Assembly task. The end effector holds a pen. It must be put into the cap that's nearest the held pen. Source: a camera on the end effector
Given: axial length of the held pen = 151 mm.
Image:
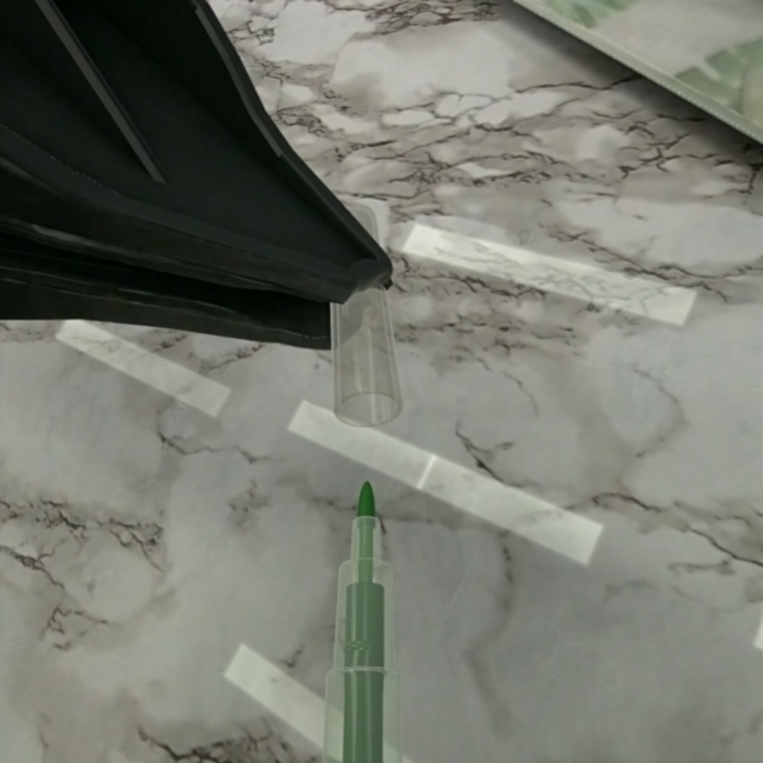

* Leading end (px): (367, 480)
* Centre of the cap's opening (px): (368, 409)
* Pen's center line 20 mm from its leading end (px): (365, 617)
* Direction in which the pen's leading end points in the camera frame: [0.00, -0.84, 0.54]
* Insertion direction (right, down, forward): [-0.09, -0.83, 0.55]
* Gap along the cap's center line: 8 mm
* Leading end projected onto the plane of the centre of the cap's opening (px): (363, 433)
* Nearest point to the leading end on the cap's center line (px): (373, 458)
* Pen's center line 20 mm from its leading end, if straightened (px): (378, 616)
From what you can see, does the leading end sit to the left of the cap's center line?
Yes
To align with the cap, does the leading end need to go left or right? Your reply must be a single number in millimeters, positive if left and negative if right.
-1
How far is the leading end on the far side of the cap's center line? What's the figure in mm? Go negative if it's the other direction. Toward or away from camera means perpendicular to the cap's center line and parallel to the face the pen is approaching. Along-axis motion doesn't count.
7
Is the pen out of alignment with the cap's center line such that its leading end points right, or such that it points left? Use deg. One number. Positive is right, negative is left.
5
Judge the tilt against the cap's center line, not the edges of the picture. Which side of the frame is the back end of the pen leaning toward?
Left
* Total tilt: 5°
